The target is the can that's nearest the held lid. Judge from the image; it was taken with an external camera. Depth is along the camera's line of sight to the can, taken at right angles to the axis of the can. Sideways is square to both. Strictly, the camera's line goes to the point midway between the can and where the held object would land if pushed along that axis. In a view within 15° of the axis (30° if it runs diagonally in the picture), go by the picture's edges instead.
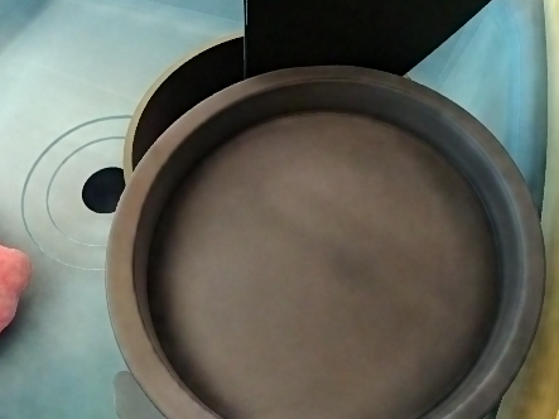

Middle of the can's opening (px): (283, 136)
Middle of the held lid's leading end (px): (332, 258)
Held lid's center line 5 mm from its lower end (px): (338, 244)
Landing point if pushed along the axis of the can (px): (327, 269)
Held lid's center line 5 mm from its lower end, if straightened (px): (337, 245)
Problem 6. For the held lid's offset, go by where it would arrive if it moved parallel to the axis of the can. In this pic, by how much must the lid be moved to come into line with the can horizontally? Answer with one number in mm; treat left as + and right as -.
+12.2 mm
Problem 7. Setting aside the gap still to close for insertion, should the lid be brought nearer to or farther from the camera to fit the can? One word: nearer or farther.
farther
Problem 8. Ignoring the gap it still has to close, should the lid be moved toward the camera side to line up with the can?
No
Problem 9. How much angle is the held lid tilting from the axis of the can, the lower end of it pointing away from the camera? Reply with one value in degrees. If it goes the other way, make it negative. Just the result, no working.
-1.7
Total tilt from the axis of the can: 2.4 deg
